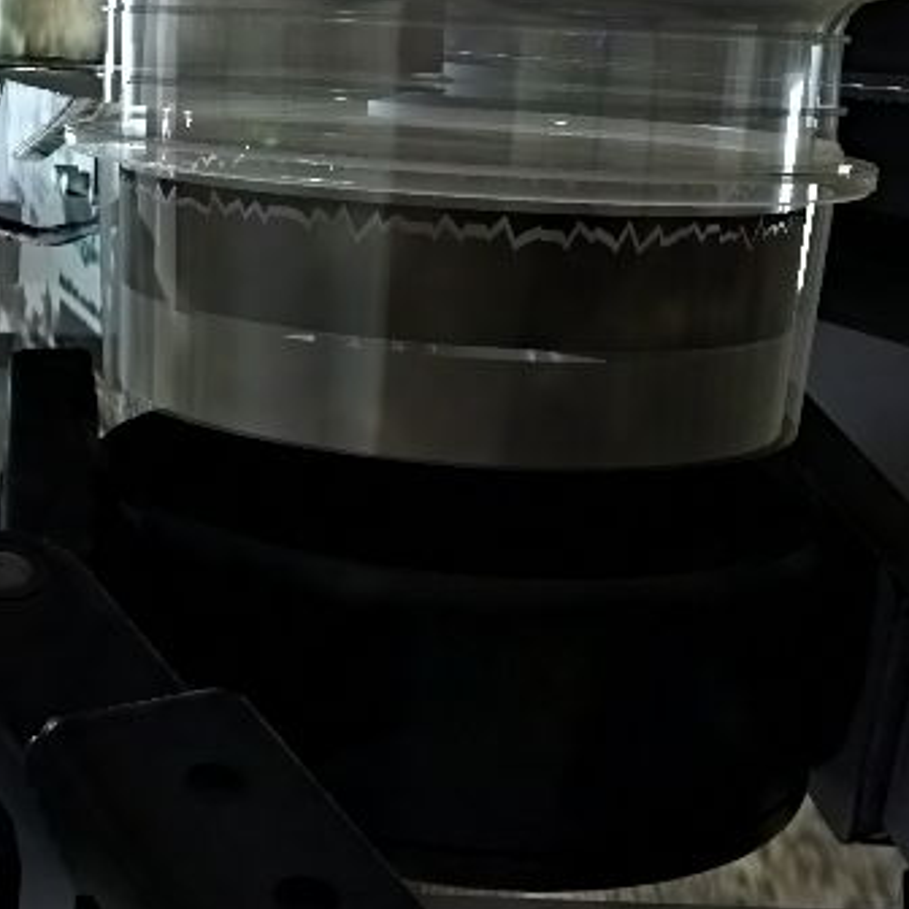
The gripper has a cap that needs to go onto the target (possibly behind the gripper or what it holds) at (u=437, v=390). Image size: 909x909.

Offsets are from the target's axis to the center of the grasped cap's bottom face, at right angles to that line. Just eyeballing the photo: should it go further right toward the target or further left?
It should go further left.
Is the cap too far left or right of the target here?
right
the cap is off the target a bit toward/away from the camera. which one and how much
away, 7.8 mm
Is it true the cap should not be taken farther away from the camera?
Yes
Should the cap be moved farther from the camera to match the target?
No
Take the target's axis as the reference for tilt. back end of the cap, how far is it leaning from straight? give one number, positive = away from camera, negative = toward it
+2°
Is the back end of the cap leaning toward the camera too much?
No
